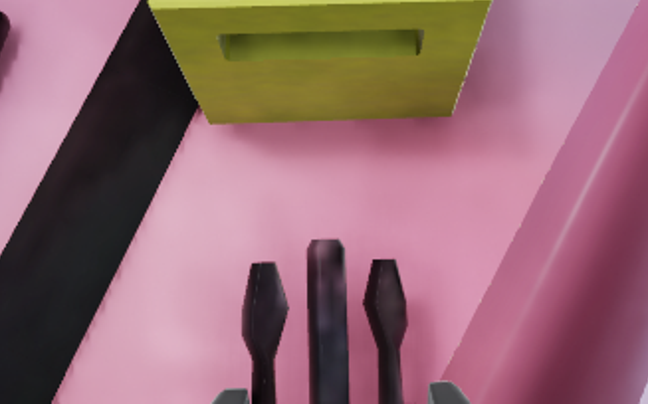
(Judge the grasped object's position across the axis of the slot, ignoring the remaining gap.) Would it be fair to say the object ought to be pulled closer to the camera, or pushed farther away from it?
pulled
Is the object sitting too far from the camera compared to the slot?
Yes
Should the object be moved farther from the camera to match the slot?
No
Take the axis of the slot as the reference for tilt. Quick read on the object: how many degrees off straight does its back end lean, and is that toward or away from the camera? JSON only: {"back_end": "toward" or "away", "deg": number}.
{"back_end": "away", "deg": 7}
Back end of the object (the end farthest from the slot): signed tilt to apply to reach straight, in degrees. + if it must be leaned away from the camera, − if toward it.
-7°
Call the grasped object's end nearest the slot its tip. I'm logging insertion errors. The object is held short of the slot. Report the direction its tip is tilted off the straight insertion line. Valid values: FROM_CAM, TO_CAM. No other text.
TO_CAM
